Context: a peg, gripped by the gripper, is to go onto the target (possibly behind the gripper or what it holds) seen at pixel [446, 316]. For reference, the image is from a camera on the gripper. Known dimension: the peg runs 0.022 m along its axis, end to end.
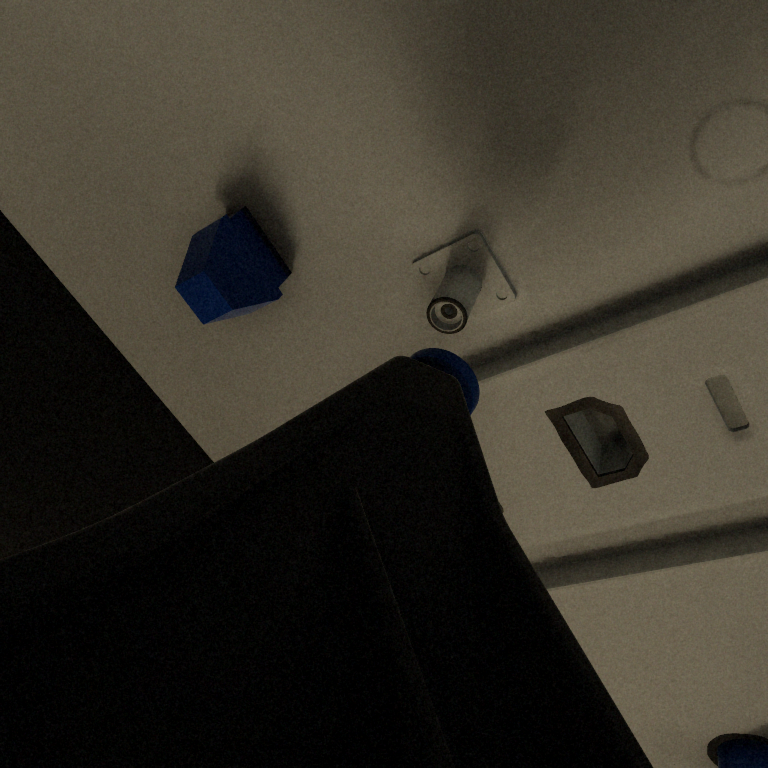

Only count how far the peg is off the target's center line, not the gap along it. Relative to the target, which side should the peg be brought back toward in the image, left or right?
Left
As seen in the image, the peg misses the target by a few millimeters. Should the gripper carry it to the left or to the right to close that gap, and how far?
To the left, 4.3 mm
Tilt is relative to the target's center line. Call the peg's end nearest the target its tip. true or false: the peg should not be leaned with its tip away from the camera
true
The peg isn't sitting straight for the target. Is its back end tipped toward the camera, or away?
Toward
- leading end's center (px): (440, 384)
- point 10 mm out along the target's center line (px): (433, 342)
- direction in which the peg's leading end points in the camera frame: [0.43, -0.45, 0.78]
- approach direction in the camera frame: [0.30, -0.56, 0.77]
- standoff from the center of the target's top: 21.9 mm
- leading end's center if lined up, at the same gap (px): (417, 377)
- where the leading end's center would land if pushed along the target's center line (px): (467, 322)
